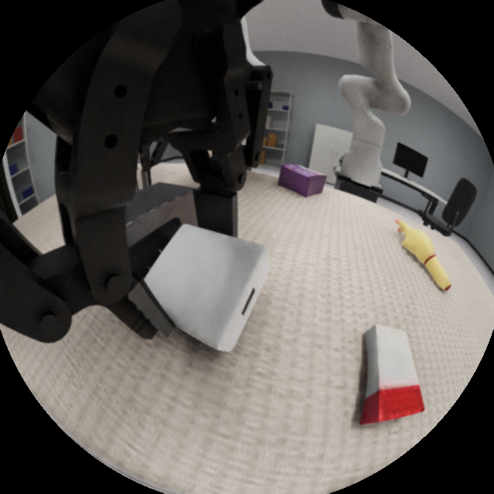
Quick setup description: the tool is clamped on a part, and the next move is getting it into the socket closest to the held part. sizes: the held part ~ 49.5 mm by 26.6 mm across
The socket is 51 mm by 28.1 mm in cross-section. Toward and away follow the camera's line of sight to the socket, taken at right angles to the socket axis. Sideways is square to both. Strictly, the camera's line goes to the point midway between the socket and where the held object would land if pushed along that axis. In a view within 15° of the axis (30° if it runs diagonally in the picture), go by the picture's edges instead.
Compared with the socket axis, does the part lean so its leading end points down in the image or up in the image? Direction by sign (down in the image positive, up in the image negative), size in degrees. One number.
1
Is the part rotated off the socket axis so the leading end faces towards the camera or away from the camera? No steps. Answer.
away
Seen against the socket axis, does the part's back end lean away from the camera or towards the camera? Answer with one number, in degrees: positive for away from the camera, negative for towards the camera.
-4
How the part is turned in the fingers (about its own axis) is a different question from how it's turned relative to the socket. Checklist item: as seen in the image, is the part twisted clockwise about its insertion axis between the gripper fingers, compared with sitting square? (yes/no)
No
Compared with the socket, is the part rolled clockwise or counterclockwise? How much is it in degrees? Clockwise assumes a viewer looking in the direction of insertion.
counterclockwise, 22°
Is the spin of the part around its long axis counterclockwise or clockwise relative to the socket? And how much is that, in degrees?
counterclockwise, 22°
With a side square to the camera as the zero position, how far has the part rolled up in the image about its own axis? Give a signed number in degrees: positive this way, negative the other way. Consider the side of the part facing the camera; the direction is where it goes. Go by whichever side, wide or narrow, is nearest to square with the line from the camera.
13
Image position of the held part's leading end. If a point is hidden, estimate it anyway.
[154, 258]
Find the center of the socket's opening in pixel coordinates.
[156, 251]
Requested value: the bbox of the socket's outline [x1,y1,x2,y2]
[116, 214, 184, 292]
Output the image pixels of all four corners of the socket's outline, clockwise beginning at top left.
[116, 256], [180, 214], [184, 248], [133, 292]
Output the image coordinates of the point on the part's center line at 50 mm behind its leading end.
[220, 289]
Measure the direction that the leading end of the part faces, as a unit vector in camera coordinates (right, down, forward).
[-0.90, -0.26, 0.35]
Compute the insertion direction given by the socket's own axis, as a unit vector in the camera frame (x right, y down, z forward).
[-0.90, -0.31, 0.30]
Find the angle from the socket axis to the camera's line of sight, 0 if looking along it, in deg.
46°
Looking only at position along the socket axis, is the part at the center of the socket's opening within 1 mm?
yes
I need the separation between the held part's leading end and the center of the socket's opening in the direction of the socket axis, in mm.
0.6 mm
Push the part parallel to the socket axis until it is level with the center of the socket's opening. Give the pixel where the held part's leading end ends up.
[153, 257]
